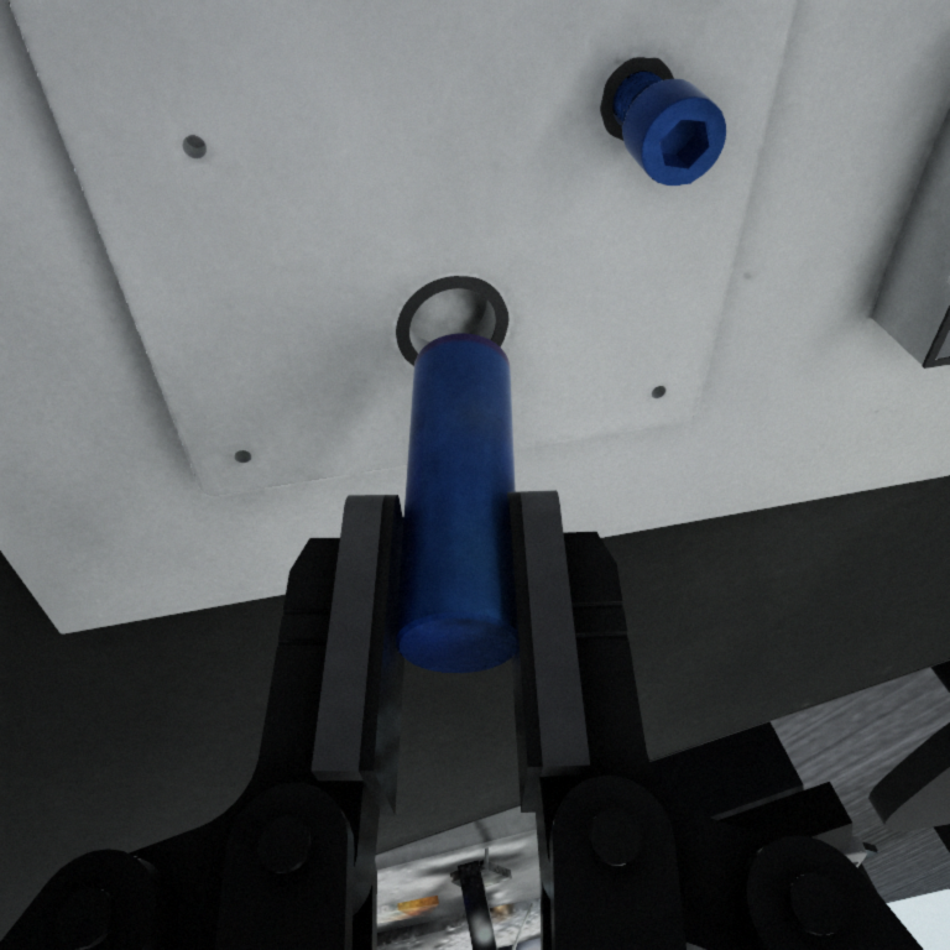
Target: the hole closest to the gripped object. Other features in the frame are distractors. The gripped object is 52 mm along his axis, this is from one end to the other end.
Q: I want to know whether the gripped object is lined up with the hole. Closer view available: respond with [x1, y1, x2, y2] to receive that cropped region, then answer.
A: [290, 160, 790, 660]
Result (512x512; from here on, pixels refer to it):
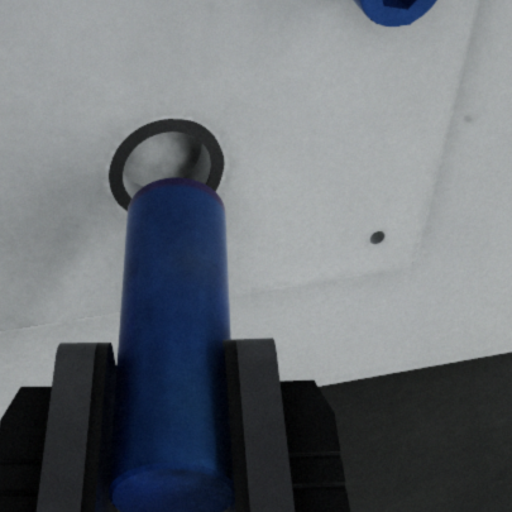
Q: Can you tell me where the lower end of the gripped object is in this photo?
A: (176, 213)
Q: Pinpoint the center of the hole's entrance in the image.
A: (168, 173)
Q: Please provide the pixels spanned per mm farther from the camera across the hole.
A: 4.5
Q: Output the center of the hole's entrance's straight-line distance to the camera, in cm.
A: 14.6 cm
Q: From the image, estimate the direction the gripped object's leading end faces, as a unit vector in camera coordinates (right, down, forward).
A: [0.00, -0.77, 0.64]
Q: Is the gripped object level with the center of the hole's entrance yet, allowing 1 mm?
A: No
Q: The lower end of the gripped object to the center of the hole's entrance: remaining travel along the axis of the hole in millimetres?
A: 18 mm
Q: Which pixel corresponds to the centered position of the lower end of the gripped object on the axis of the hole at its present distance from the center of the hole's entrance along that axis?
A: (188, 232)
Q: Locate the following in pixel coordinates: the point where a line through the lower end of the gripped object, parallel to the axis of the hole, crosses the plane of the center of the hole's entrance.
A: (157, 154)
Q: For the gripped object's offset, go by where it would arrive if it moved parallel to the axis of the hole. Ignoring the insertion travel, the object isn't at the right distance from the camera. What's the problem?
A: It's too close to the camera.
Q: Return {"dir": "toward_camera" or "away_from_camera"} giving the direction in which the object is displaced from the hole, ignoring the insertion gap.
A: {"dir": "toward_camera"}
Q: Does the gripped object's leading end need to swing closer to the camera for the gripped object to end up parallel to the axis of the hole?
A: No
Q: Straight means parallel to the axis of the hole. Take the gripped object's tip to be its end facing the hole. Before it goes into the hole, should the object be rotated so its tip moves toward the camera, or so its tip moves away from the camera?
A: It should be rotated so its tip moves away from the camera.
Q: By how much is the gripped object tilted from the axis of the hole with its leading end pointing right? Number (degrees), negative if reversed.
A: 13
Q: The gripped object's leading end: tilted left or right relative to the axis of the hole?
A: Right
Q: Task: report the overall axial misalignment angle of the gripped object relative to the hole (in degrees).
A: 13 degrees
